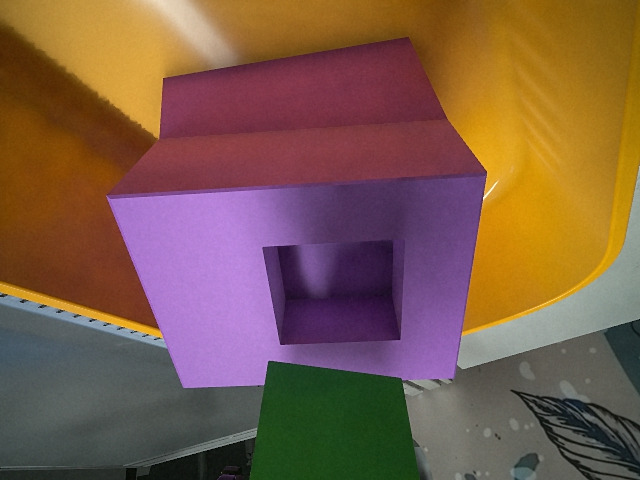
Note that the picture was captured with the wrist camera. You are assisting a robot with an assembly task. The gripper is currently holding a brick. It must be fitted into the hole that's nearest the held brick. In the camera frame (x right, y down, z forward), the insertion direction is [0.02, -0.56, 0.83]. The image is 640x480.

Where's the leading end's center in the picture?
(324, 410)
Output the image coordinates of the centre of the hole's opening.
(336, 297)
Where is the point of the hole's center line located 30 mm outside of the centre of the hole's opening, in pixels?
(339, 397)
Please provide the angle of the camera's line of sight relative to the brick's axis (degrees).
55 deg
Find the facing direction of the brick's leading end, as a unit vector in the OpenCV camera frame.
[0.02, -0.54, 0.84]
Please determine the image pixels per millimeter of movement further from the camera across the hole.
2.9
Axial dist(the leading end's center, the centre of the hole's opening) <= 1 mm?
No
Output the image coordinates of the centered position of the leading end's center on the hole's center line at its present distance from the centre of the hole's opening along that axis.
(338, 351)
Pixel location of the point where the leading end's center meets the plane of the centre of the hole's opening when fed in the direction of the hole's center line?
(324, 354)
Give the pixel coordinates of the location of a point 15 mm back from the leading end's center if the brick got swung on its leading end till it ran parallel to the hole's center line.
(323, 470)
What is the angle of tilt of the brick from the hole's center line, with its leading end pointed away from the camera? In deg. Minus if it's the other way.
+1
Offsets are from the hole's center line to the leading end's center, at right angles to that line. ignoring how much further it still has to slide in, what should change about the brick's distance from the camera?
make it closer
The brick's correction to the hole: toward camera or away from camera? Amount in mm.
Toward camera, 21.8 mm.
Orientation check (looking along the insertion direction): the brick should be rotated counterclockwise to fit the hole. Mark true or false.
True
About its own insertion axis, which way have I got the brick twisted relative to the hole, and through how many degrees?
Clockwise, through 14 degrees.
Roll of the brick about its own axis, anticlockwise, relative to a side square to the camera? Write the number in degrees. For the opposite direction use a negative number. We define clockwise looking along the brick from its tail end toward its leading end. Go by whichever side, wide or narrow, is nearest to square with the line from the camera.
-10
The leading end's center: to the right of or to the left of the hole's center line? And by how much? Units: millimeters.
Left, 3.4 mm
